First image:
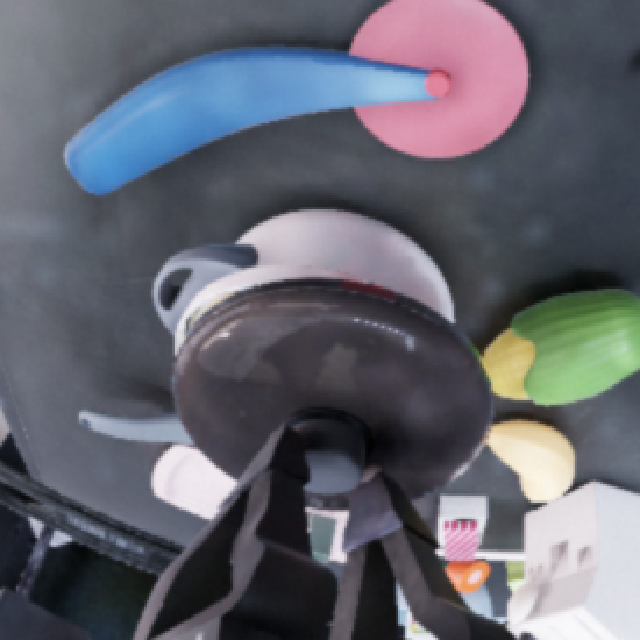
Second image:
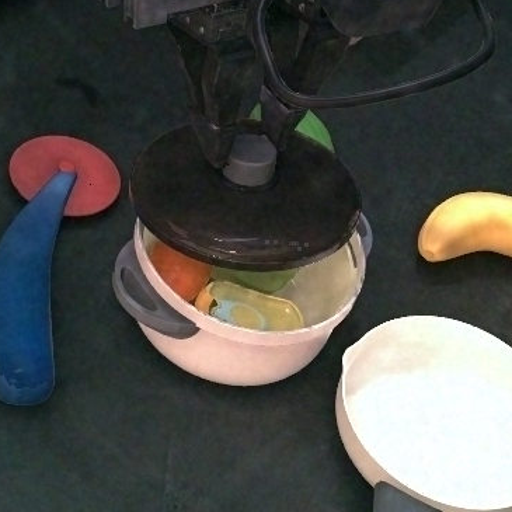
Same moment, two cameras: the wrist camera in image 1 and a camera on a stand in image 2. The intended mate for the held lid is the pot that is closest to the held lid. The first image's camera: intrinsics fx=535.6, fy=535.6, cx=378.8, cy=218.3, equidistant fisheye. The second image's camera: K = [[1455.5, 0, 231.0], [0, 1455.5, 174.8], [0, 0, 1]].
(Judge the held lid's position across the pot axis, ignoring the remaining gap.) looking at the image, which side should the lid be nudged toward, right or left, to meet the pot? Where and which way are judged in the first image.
left

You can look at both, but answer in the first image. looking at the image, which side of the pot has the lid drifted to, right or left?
right

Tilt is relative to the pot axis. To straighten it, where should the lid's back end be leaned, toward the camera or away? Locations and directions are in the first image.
It should be leaned away from the camera.

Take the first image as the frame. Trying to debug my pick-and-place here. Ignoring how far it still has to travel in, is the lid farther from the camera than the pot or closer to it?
Closer

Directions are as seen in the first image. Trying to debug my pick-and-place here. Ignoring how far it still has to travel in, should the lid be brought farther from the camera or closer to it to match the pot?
Farther
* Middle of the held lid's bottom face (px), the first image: [330, 409]
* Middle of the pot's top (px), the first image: [313, 391]
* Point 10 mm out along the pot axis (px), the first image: [307, 412]
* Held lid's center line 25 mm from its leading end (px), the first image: [323, 463]
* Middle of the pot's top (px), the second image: [253, 240]
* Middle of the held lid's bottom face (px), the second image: [244, 197]
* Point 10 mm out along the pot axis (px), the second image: [258, 226]
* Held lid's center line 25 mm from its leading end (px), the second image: [250, 156]
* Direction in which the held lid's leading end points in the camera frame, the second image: [-0.11, 0.79, 0.60]
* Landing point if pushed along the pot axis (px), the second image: [237, 217]
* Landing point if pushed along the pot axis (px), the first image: [337, 376]

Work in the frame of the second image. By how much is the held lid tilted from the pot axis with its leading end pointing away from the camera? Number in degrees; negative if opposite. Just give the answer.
-6

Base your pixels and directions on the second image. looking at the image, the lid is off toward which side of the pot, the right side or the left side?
the left side

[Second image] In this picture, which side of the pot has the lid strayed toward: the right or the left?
It has strayed toward the left.
